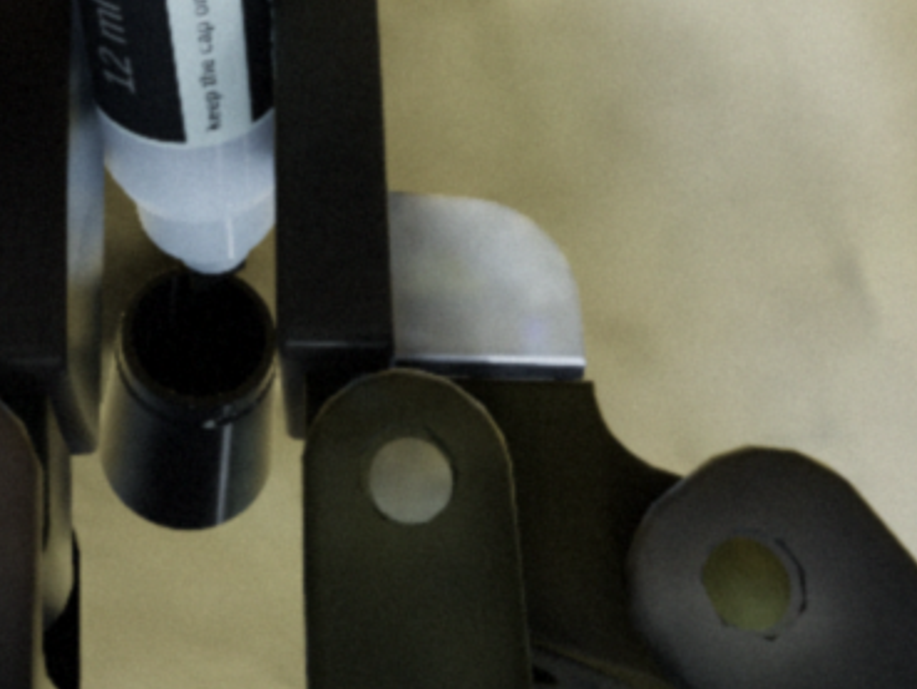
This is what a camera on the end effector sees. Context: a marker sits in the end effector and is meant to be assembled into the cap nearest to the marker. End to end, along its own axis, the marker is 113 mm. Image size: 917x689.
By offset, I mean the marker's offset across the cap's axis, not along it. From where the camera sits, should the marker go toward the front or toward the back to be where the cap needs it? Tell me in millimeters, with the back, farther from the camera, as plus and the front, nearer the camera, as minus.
+3.1 mm
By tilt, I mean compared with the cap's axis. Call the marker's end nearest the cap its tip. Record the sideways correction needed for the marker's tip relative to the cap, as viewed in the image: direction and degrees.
Left, 8°
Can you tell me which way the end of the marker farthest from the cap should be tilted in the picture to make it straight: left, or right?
Right
